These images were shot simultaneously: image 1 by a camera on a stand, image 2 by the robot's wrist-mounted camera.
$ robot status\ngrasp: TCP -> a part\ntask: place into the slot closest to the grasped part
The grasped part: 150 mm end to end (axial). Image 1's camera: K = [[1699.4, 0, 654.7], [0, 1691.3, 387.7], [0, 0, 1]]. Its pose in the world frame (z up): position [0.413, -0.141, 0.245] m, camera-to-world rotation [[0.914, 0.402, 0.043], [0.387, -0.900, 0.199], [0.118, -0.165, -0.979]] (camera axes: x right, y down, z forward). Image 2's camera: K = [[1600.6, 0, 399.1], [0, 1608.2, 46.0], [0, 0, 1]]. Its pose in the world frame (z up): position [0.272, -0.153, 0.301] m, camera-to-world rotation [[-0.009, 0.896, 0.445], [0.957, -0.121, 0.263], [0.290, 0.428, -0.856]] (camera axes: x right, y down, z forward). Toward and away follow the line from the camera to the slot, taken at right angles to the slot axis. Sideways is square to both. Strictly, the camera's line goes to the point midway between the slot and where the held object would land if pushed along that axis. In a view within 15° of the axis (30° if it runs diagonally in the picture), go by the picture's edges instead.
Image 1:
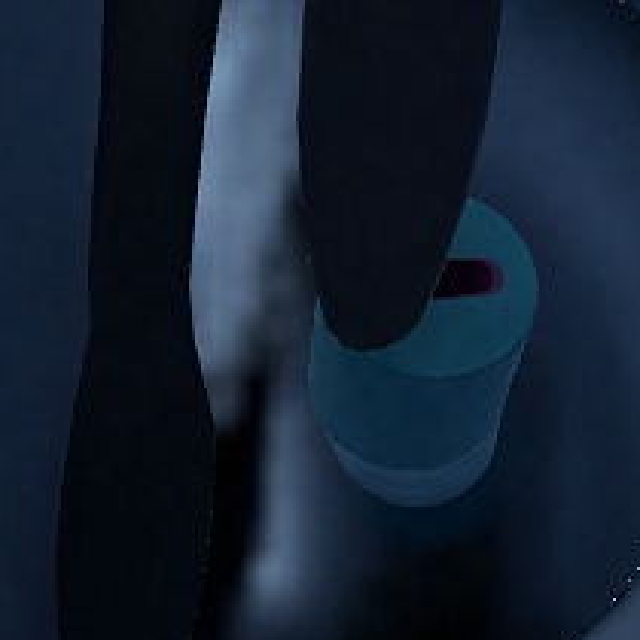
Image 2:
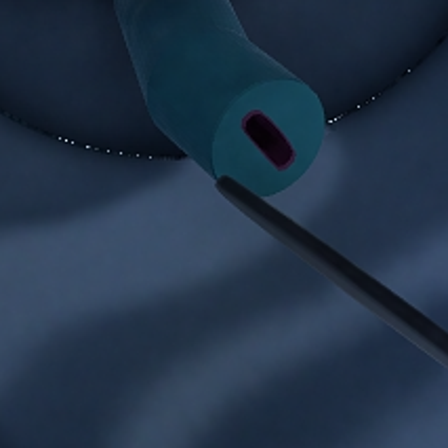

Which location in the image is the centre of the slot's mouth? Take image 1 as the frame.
[431, 279]
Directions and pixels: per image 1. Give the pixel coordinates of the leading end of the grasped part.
[371, 336]
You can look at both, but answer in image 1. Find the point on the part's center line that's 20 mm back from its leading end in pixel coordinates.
[383, 201]
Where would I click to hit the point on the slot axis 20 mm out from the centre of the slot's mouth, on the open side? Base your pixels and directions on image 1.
[458, 165]
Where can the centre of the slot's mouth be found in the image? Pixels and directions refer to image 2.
[269, 139]
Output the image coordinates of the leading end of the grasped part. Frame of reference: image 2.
[226, 187]
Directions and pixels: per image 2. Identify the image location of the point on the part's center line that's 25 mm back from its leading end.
[321, 256]
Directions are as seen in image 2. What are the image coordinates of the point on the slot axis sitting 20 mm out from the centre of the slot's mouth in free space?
[337, 196]
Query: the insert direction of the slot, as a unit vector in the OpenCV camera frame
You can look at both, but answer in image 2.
[-0.56, -0.37, 0.74]
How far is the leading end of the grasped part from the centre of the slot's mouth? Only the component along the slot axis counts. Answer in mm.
10.3 mm
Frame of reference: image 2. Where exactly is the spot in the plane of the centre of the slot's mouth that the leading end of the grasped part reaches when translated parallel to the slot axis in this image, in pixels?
[194, 157]
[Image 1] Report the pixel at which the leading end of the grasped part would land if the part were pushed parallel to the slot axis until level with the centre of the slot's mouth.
[362, 387]
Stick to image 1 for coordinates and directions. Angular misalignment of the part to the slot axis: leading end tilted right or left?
Right
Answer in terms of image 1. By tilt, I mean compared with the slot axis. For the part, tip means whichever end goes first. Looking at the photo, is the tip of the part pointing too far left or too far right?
It's pointing too far right.
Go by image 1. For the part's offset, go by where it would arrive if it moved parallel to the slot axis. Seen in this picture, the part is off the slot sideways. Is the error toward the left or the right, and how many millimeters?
Toward the left, 4.1 mm
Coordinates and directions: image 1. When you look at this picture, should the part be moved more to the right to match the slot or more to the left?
right
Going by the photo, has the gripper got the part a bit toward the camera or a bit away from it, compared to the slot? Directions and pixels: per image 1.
A bit toward the camera, 12.5 mm.
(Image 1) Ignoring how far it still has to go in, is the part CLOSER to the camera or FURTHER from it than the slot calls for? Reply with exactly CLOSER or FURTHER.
CLOSER
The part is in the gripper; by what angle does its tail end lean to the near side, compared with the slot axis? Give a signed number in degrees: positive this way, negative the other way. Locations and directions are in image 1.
-3
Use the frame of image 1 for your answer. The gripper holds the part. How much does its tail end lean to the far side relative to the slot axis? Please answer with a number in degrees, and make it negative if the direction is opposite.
+3
